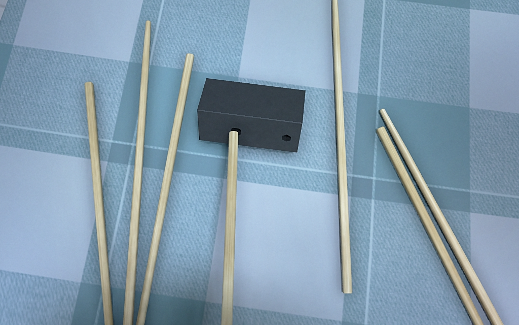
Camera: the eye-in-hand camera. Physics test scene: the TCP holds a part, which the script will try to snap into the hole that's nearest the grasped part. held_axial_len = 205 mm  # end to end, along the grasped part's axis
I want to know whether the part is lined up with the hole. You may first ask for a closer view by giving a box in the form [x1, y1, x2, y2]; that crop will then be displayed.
[190, 60, 290, 160]
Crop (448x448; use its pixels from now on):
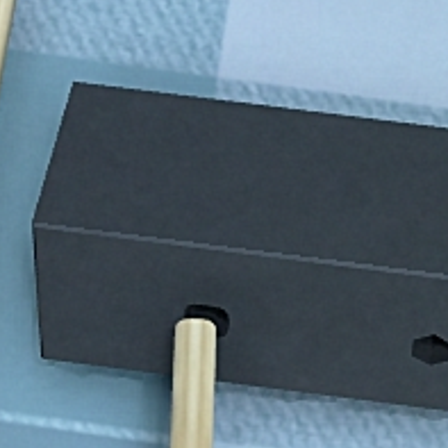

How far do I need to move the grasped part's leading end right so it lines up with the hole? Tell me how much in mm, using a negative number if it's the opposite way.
+1.1

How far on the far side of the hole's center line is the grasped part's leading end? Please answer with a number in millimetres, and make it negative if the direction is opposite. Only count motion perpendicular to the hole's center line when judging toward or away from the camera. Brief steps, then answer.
Leading end at x=195, y=330, hole at x=206, y=321
Gap along the axis ≈ 7.6 mm
Pushed straight in, it lands at x=204, y=287
Its miss has a component of 32.6 px towards the camera
Scale that way ≈ 5.2 px/mm
Offset = 32.6 / 5.2 = 6.3 mm
Answer: -6.3

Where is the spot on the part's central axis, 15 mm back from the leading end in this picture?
x=192, y=421

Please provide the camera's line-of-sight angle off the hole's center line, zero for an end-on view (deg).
48°

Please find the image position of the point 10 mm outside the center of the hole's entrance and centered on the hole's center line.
x=194, y=378

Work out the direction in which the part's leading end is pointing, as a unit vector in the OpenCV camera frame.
[-0.01, -0.77, 0.63]
